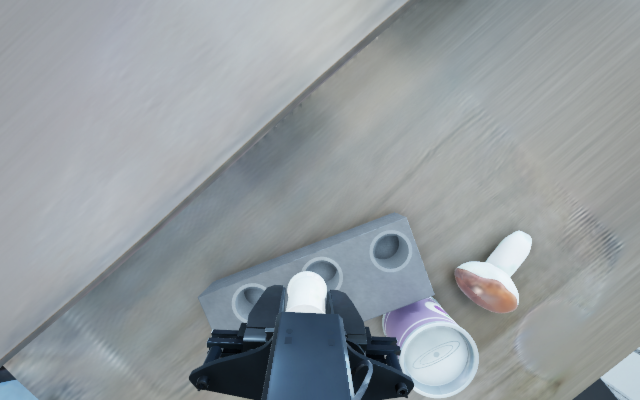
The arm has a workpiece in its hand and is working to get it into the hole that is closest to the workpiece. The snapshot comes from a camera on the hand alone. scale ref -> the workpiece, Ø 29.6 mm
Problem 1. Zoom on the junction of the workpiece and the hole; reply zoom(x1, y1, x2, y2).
zoom(230, 230, 350, 350)
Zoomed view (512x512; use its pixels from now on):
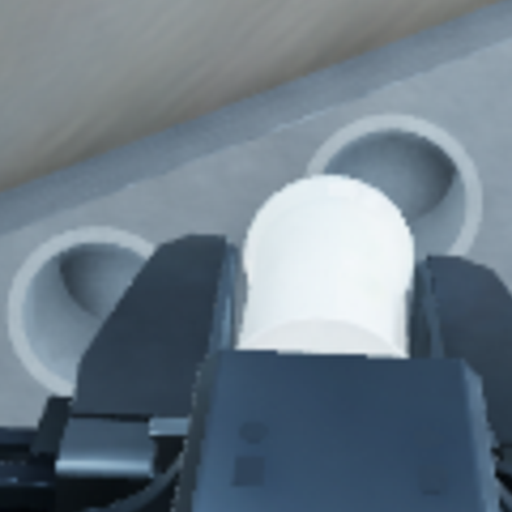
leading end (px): (329, 254)
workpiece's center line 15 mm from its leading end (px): (326, 296)
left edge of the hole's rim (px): (315, 202)
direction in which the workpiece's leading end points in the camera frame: [-0.01, -0.15, 0.99]
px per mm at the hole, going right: 4.9
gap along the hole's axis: 30 mm
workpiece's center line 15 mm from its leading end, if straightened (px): (326, 290)
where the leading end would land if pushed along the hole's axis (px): (334, 196)
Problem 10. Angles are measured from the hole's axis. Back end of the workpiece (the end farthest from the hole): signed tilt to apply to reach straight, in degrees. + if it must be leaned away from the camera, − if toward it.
-4°
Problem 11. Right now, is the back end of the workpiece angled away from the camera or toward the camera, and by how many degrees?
Away from the camera, 4 degrees
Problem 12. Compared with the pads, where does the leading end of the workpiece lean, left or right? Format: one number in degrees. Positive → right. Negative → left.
1
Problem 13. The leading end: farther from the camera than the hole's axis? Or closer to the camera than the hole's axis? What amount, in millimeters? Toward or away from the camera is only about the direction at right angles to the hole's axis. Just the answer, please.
1 mm closer
